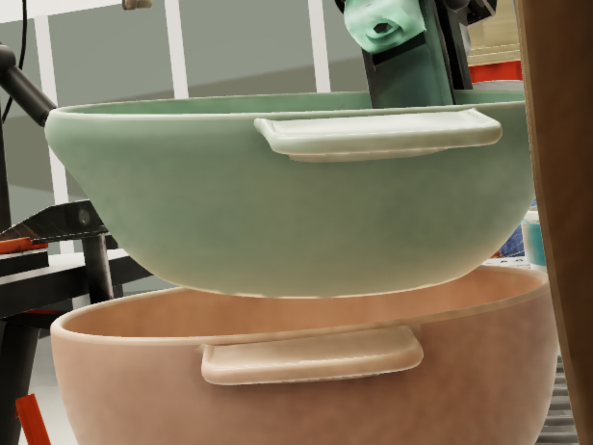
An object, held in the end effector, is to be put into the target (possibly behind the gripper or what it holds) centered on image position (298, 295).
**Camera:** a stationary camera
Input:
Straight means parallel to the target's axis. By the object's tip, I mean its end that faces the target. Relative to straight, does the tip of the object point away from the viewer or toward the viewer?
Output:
away

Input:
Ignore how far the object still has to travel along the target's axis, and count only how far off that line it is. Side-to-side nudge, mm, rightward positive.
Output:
-3.7 mm

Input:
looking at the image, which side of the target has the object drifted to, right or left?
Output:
right

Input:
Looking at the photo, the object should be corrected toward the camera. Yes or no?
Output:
No

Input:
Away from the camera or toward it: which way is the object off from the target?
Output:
toward

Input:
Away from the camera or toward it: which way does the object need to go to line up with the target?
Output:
away

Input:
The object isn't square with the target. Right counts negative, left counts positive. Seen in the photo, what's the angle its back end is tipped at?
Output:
-4.4°

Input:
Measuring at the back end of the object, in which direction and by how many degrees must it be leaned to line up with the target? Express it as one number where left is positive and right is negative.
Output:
+4.4°

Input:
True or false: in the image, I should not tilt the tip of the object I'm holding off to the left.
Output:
True
